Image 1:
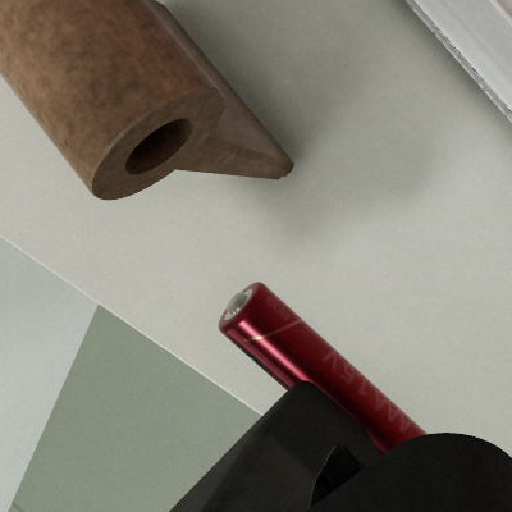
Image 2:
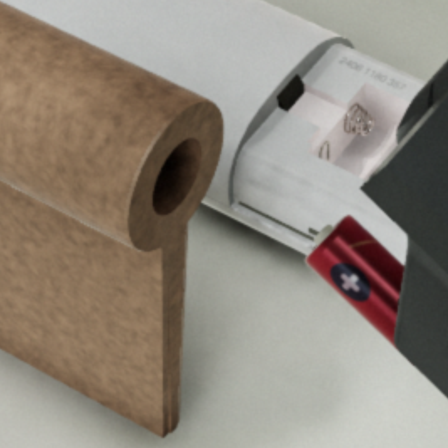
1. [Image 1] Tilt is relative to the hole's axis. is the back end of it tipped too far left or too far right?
right
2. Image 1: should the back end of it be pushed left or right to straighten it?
left
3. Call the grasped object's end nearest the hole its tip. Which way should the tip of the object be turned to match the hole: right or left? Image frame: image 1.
Right
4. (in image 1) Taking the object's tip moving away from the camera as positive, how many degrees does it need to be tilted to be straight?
27°
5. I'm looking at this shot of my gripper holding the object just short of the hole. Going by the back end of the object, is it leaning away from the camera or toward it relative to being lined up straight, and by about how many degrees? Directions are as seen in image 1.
Away from the camera, 27°
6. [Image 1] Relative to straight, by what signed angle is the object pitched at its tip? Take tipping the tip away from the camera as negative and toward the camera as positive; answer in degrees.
+27°
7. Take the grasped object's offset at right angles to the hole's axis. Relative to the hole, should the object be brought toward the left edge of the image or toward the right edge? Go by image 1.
It should be brought toward the right edge.
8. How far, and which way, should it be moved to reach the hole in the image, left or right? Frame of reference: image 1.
5.9 mm right
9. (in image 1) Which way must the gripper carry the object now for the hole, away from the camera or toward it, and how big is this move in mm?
Away from the camera, 6.1 mm.
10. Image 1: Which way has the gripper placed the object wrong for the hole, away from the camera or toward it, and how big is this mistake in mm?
Toward the camera, 6.1 mm.
